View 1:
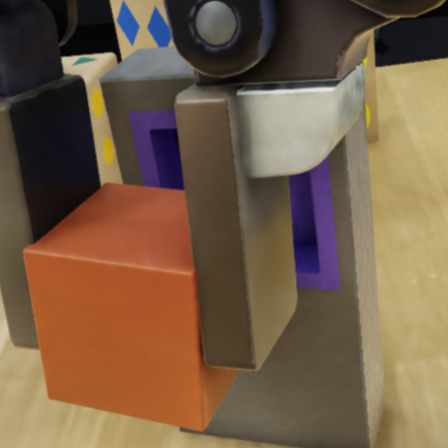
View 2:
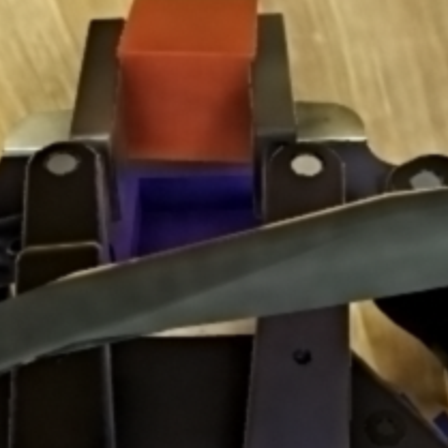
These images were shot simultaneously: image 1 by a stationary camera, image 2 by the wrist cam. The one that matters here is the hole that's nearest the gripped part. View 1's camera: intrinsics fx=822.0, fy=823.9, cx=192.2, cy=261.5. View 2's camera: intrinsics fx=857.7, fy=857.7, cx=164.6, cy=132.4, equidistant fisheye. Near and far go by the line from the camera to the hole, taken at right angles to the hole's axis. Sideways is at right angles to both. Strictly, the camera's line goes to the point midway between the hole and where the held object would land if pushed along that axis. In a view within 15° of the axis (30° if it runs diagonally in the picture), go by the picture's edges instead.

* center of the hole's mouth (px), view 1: [235, 202]
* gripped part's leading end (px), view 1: [182, 260]
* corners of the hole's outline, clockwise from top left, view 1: [148, 129], [304, 125], [320, 273], [176, 266]
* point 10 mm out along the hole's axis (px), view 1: [218, 227]
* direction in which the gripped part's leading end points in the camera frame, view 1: [0.37, -0.45, 0.81]
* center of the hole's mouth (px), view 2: [199, 214]
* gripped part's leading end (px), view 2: [195, 123]
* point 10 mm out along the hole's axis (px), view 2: [197, 179]
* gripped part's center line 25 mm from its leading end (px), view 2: [191, 19]
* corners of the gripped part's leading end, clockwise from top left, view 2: [144, 88], [258, 91], [253, 163], [126, 159]
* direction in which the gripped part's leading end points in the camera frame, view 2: [0.05, 0.80, 0.60]
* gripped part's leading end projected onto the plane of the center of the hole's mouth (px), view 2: [199, 221]
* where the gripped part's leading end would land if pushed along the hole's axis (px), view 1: [233, 189]
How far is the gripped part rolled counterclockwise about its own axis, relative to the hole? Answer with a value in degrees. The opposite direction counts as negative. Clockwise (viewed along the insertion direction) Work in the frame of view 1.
-5
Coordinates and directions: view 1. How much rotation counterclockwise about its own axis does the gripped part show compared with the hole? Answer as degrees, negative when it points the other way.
-5
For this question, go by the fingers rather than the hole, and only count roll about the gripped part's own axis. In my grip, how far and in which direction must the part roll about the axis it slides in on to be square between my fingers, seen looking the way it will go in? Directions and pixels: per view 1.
5° counterclockwise
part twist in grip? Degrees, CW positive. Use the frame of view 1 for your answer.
+5°
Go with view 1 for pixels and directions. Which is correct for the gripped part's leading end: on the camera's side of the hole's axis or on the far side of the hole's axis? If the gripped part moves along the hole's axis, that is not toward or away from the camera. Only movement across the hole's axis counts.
camera's side
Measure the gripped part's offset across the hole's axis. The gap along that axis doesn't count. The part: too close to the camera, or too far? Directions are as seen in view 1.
Too close
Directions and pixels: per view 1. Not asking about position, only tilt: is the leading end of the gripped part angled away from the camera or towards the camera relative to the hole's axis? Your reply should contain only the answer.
away
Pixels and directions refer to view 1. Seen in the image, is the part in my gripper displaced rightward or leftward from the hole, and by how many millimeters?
Leftward, 1.7 mm
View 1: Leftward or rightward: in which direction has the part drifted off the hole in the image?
Leftward
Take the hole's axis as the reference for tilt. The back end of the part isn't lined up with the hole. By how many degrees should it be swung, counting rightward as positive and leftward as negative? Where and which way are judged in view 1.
+3°
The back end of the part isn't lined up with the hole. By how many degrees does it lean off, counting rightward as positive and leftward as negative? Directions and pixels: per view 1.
-3°
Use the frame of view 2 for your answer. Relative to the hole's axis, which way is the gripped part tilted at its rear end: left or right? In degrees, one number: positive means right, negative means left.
0
